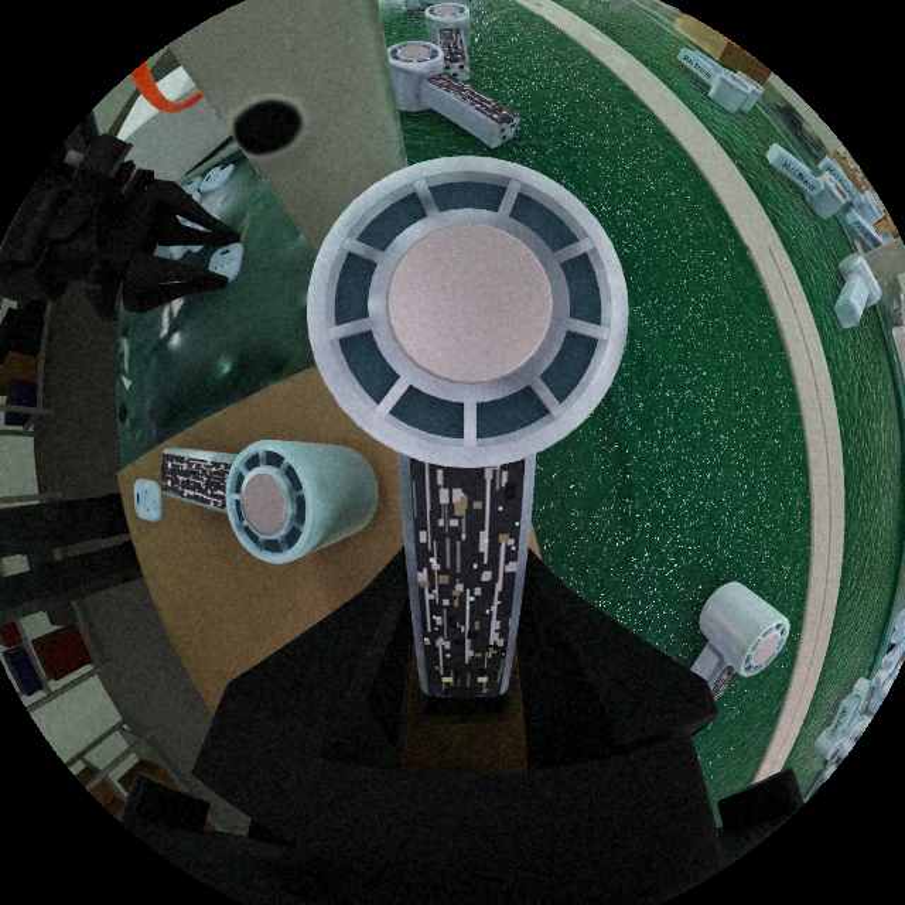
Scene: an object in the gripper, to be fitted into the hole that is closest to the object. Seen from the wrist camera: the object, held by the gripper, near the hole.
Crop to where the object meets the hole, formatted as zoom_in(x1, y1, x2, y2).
zoom_in(280, 330, 730, 780)
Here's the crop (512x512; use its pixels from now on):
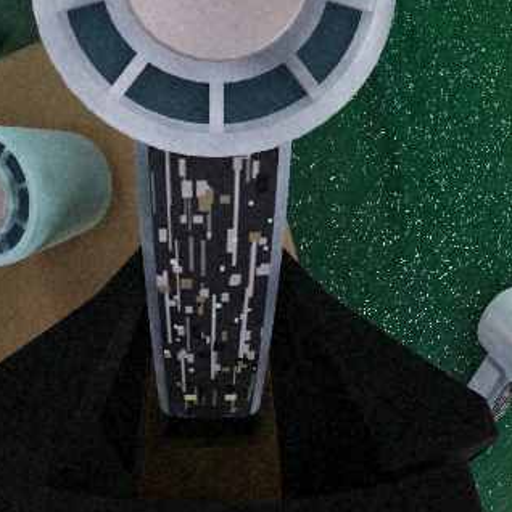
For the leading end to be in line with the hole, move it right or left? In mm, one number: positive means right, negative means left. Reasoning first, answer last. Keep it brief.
Leading end at (209, 381), hole at (210, 397)
Gap along the axis ≈ 10.7 mm
Pushed straight in, it lands at (209, 397)
Its miss has a component of 0.7 px left
Scale that way ≈ 2.88 px/mm
Offset = 0.7 / 2.88 = 0.2 mm
Answer: 0.2
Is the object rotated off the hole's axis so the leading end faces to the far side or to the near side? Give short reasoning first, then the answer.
Leading end at (209, 381)
50 mm back along its center line: (211, 263)
If it were straight, that would be at (209, 269)
The difference has a component of 6.2 px to the far side
At about 2.41 px/mm, that's 6.2 / 2.41 = 2.6 mm
Its back end leans asin(2.6 / 50) = 3° that way, so its leading end points to the near side
Answer: near side
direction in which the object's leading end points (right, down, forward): [0.01, 0.96, 0.29]
